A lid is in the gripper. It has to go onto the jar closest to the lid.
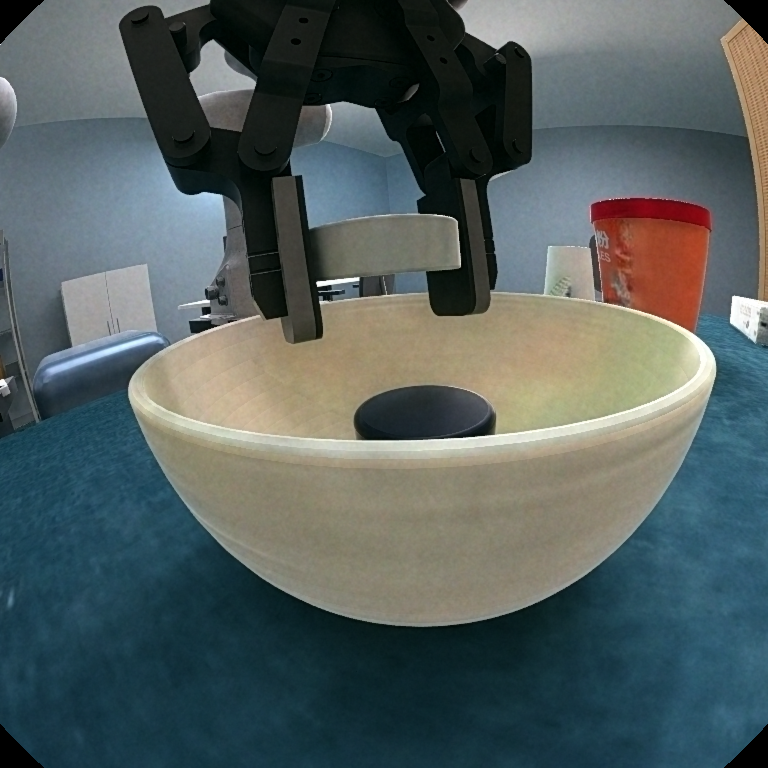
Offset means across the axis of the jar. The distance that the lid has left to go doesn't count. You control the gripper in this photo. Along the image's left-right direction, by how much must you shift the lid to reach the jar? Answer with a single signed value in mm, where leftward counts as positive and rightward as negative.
-8 mm
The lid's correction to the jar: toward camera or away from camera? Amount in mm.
Toward camera, 14 mm.
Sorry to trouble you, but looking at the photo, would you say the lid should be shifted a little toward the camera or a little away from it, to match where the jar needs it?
toward
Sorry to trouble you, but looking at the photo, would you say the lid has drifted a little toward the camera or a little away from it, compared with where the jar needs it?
away
